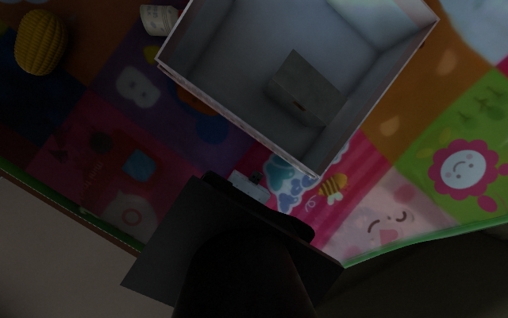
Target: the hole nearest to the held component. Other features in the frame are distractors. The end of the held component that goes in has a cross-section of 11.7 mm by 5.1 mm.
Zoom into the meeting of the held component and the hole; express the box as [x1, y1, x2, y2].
[200, 70, 350, 220]
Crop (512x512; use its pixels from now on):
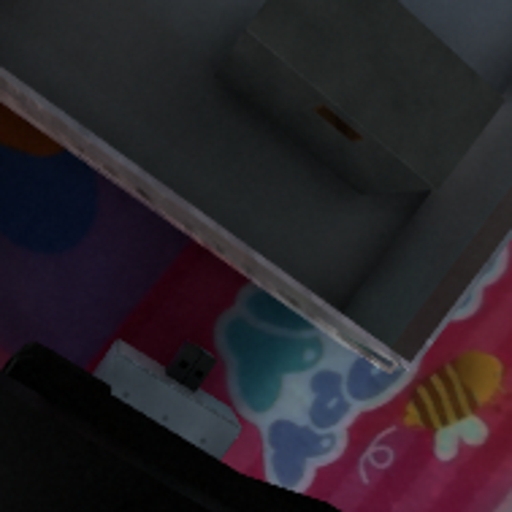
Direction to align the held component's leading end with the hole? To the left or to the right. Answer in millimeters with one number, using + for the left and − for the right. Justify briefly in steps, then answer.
Leading end at (202, 349), hole at (338, 123)
Gap along the axis ≈ 82.8 mm
Pushed straight in, it lands at (357, 136)
Its miss has a component of 23.5 px to the right
Scale that way ≈ 3.2 px/mm
Offset = 23.5 / 3.2 = 7.3 mm
Final answer: 7.3
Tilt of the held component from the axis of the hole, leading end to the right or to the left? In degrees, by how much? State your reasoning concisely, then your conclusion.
Leading end at (202, 349)
20 mm back along its center line: (167, 399)
If it were straight, that would be at (165, 398)
The difference has a component of 1.7 px to the right
At about 3.08 px/mm, that's 1.7 / 3.08 = 0.6 mm
Its tail end leans asin(0.6 / 20) = 2° that way, so its leading end points to the left
Final answer: Left, 2 degrees
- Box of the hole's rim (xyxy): [315, 106, 361, 140]
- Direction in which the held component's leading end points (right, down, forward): [0.56, -0.82, -0.08]
